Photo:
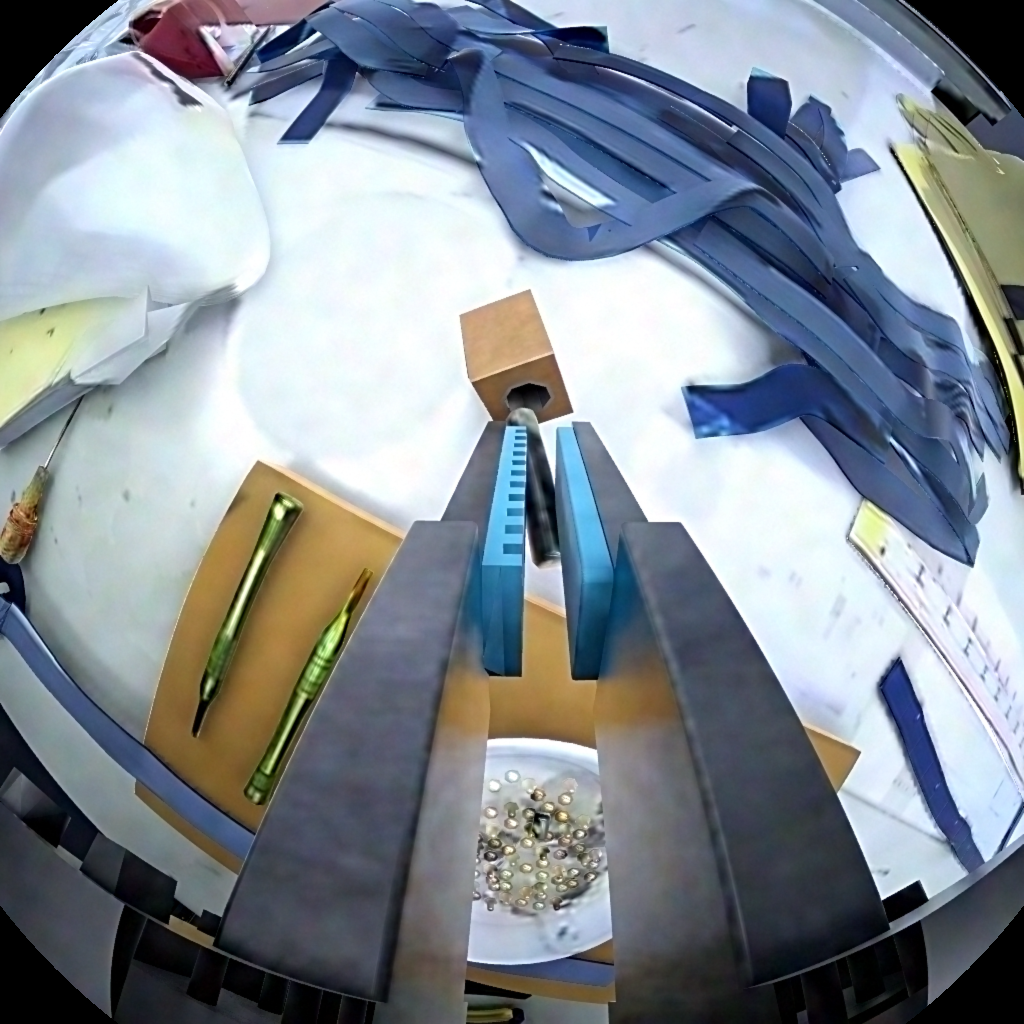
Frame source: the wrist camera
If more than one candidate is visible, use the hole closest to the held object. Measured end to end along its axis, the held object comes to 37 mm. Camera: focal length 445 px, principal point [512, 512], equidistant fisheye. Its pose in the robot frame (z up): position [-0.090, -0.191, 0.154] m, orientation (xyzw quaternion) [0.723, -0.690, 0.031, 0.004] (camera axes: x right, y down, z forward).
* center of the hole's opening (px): [527, 398]
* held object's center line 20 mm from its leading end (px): [535, 487]
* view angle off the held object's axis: 49°
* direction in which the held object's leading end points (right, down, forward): [-0.15, -0.87, 0.48]
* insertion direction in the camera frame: [-0.17, -0.86, 0.48]
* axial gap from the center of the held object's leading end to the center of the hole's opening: 0.0027 m
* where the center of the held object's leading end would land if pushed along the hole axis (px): [518, 406]

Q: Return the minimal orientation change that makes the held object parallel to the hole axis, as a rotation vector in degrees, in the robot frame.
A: [0, 0, 1]

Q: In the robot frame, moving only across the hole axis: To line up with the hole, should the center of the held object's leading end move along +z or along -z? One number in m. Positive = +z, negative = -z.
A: 0.0020

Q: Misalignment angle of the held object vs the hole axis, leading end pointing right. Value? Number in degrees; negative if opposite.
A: 1

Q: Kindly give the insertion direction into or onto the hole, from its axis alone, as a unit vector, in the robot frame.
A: [0.87, 0.18, -0.46]

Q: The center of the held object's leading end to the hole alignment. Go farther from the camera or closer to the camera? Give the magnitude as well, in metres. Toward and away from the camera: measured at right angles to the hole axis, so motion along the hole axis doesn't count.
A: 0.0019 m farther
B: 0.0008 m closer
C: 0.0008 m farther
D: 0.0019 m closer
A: D

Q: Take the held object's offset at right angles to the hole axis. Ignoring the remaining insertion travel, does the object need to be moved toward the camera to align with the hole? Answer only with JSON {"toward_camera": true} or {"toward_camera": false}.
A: {"toward_camera": true}

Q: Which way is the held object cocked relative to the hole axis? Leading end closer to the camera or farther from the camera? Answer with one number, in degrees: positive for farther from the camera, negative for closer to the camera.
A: 0

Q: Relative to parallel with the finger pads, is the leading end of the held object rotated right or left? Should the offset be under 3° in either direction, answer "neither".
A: left

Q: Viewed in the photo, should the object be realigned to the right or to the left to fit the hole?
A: Right

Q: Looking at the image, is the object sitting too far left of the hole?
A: Yes
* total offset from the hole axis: 0.0032 m
